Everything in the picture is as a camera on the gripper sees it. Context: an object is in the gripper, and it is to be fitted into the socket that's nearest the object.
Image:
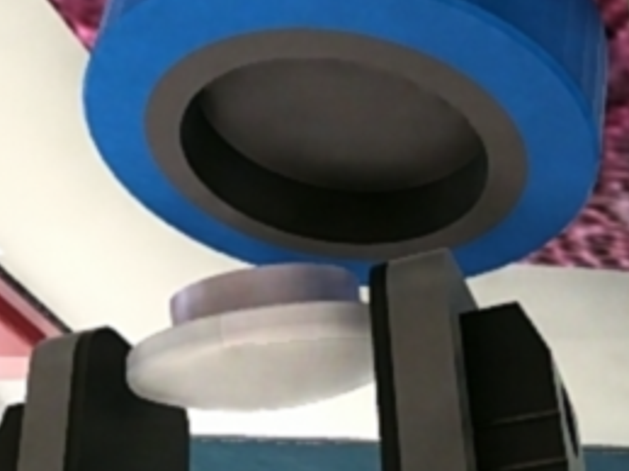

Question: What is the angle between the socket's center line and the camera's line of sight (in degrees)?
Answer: 56 degrees
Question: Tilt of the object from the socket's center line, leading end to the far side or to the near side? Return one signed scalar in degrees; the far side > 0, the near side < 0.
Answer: -11
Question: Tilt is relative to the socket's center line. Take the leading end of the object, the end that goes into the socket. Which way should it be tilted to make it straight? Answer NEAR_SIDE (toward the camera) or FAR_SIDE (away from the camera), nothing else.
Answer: FAR_SIDE
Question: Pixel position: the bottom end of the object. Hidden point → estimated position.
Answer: (263, 293)
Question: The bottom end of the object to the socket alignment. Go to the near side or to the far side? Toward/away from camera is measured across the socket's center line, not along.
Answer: near side
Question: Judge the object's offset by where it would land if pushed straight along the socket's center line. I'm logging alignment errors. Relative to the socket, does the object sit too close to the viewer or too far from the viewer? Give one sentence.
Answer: It sits too far from the viewer.
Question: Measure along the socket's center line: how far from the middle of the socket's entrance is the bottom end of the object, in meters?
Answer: 0.0113 m
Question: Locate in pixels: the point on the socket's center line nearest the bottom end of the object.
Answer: (311, 262)
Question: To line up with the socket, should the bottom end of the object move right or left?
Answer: right
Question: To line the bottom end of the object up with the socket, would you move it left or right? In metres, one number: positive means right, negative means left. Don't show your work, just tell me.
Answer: 0.0039
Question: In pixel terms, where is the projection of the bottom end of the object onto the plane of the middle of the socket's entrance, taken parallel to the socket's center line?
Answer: (283, 199)
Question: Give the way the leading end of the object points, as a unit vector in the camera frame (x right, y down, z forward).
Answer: [-0.12, -0.97, 0.20]
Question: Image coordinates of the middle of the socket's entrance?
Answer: (330, 162)
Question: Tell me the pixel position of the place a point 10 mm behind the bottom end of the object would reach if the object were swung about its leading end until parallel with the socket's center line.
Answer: (244, 383)
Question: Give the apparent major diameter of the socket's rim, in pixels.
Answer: 312 px
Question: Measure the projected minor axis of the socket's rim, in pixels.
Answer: 181 px
